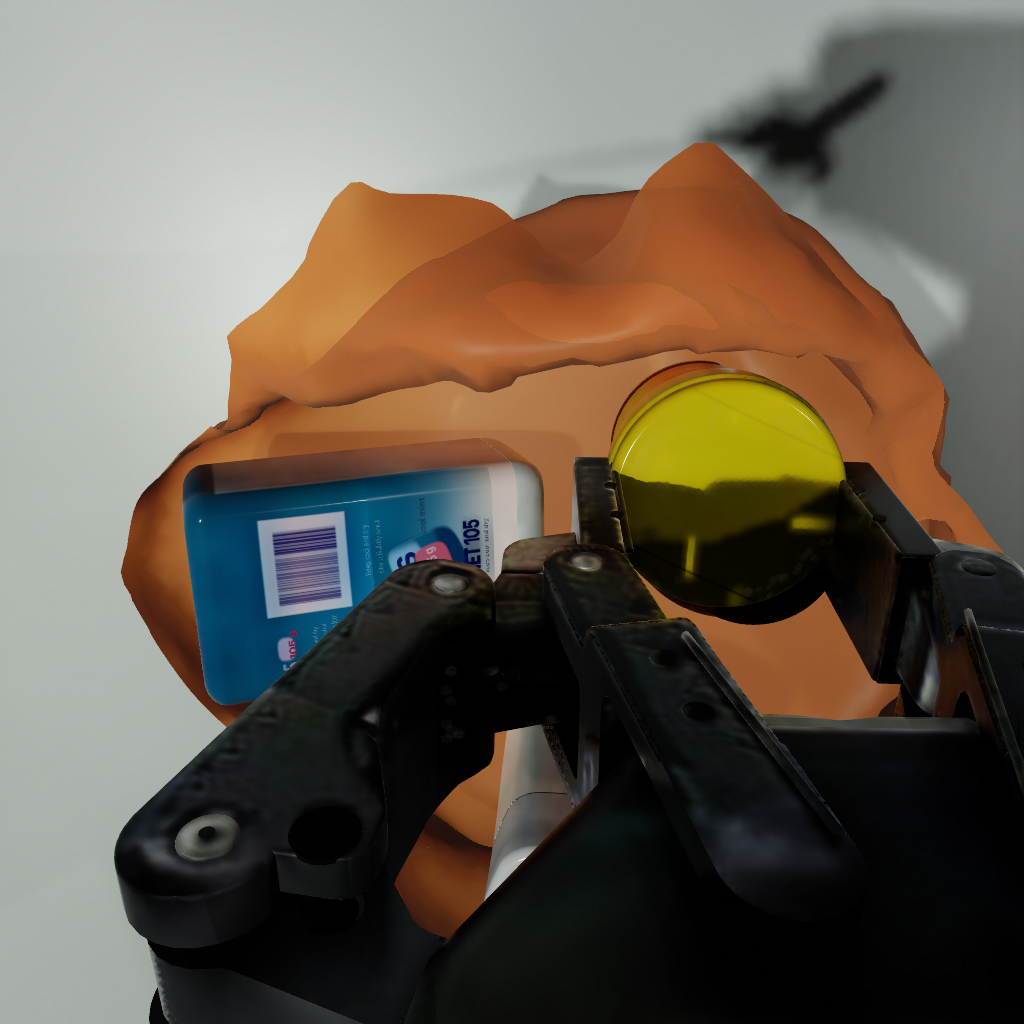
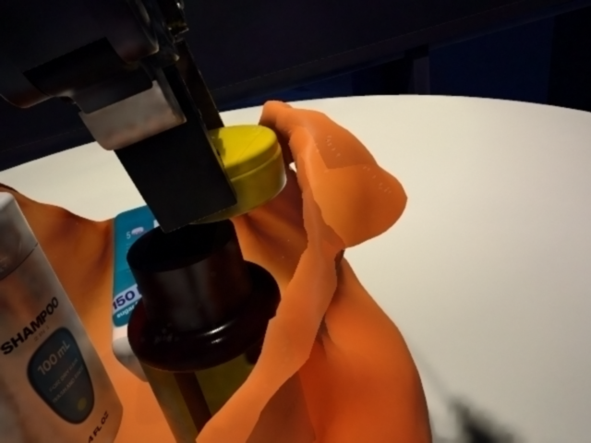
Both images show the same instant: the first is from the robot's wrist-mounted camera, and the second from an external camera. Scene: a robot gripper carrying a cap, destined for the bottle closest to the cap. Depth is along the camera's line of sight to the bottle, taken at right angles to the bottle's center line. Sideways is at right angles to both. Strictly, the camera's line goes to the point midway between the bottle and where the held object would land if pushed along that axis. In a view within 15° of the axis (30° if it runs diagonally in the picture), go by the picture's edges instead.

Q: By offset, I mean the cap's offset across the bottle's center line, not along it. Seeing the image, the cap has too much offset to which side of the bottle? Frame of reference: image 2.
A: The right
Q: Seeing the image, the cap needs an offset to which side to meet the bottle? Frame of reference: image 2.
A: The left
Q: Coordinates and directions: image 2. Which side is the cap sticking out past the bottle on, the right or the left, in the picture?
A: right
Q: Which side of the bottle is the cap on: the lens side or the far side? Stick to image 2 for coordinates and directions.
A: the far side
